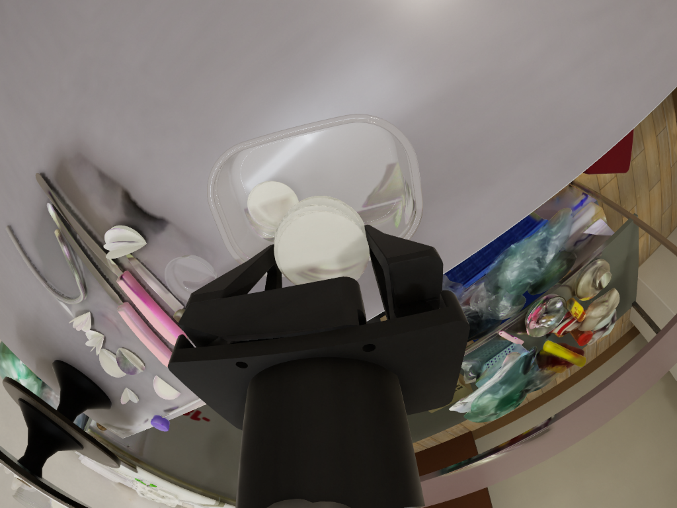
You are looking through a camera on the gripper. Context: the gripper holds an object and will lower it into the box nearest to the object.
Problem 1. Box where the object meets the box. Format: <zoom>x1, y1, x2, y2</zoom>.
<zoom>190, 20, 520, 350</zoom>
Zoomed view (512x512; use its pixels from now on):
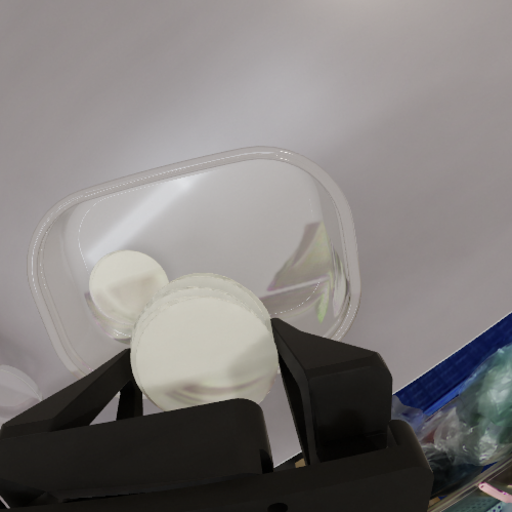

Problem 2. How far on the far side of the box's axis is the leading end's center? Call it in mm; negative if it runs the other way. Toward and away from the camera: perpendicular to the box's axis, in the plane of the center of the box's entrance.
17

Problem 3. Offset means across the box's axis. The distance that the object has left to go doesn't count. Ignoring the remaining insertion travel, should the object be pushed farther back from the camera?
No.

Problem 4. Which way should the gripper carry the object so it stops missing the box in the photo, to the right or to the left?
It should carry it to the left.

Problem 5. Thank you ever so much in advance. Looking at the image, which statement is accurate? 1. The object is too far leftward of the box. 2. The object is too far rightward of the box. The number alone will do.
2

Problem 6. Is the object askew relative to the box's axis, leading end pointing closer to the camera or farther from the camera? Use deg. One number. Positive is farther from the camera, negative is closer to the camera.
4

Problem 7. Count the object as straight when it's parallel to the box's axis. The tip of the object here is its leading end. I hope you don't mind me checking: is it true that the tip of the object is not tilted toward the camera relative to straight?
Yes
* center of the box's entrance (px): [190, 287]
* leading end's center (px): [205, 330]
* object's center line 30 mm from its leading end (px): [202, 363]
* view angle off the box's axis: 22°
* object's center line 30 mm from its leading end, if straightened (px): [202, 367]
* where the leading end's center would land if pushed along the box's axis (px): [205, 326]
